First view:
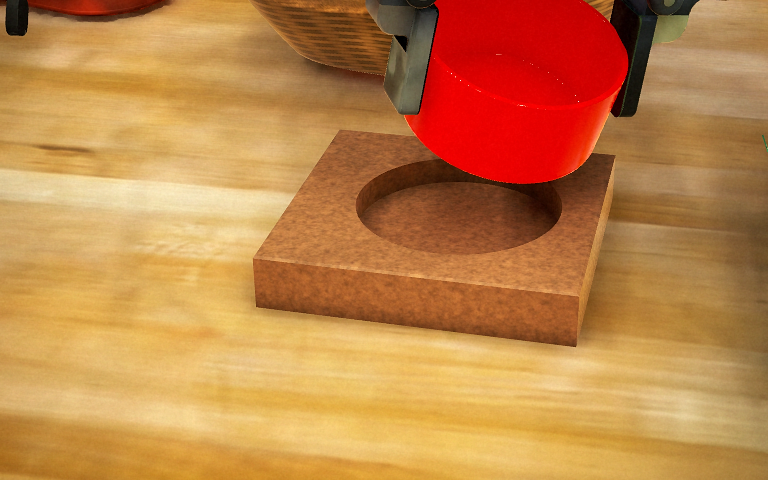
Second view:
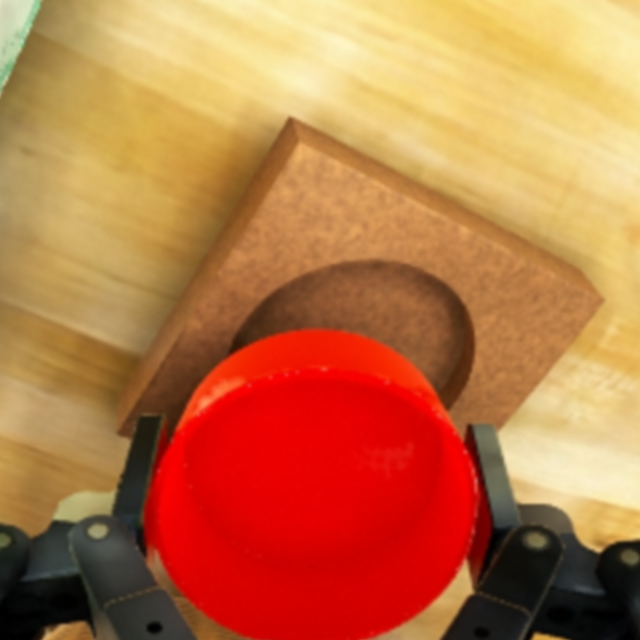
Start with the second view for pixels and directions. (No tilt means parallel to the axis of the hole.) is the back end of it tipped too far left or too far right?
left
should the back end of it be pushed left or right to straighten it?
right
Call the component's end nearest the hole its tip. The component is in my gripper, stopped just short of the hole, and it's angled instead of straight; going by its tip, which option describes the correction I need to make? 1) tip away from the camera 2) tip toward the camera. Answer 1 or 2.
2
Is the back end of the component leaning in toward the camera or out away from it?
toward
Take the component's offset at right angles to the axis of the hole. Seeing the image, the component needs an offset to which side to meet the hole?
The right
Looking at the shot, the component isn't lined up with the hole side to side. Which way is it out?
Left
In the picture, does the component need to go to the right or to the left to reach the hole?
It needs to go to the right.
